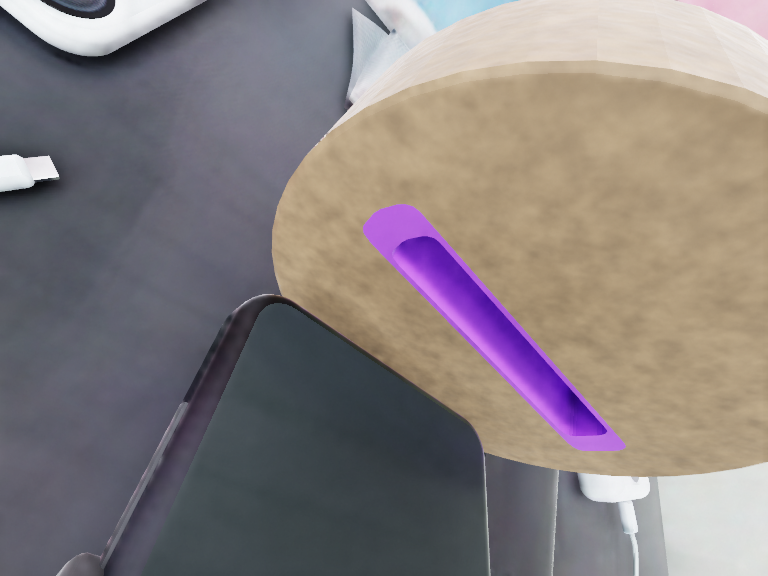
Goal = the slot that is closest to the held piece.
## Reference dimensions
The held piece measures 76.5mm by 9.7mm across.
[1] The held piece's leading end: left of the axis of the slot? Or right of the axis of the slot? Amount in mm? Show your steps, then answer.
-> Leading end at (380, 369), slot at (510, 352)
Gap along the axis ≈ 14.1 mm
Pushed straight in, it lands at (398, 325)
Its miss has a component of 114.3 px left
Scale that way ≈ 4.0 px/mm
Offset = 114.3 / 4.0 = 28.6 mm
Answer: left, 28.6 mm
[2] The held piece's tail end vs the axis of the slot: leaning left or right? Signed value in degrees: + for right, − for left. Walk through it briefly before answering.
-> Leading end at (380, 369)
30 mm back along its center line: (359, 503)
If it were straight, that would be at (326, 496)
The difference has a component of 34.3 px right
At about 5.13 px/mm, that's 34.3 / 5.13 = 6.7 mm
Its tail end leans asin(6.7 / 30) = 13° that way, so its leading end points left
Answer: +13
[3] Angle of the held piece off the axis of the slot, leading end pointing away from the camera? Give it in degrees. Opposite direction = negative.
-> +3
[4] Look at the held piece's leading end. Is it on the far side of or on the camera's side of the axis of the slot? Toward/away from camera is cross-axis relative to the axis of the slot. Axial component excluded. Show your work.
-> Leading end at (380, 369), slot at (510, 352)
Gap along the axis ≈ 14.1 mm
Pushed straight in, it lands at (398, 325)
Its miss has a component of 8.0 px away from the camera
Scale that way ≈ 2.27 px/mm
Offset = 8.0 / 2.27 = 3.5 mm
Answer: far side
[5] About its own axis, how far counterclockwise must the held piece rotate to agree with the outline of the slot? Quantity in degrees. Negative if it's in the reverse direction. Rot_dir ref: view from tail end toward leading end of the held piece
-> 0
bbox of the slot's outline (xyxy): [397, 236, 602, 435]
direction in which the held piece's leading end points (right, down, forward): [0.12, -0.71, 0.69]
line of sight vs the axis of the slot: 55°
